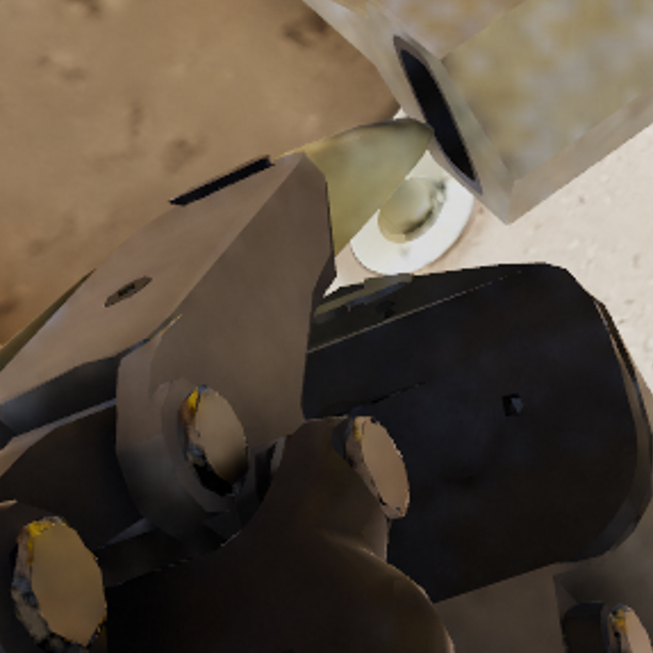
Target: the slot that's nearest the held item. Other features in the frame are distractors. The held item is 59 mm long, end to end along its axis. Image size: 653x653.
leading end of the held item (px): (430, 124)
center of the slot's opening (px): (437, 114)
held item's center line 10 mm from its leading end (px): (354, 175)
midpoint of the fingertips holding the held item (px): (273, 202)
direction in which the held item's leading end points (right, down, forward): [0.82, -0.55, 0.15]

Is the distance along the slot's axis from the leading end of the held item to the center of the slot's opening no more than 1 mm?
yes
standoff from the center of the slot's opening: 0.6 mm
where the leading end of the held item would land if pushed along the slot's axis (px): (435, 120)

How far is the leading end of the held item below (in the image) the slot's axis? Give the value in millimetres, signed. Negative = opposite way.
0.4

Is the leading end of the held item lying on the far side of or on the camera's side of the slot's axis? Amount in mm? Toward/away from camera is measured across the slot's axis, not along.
2.4 mm to the far side
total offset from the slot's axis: 2.4 mm
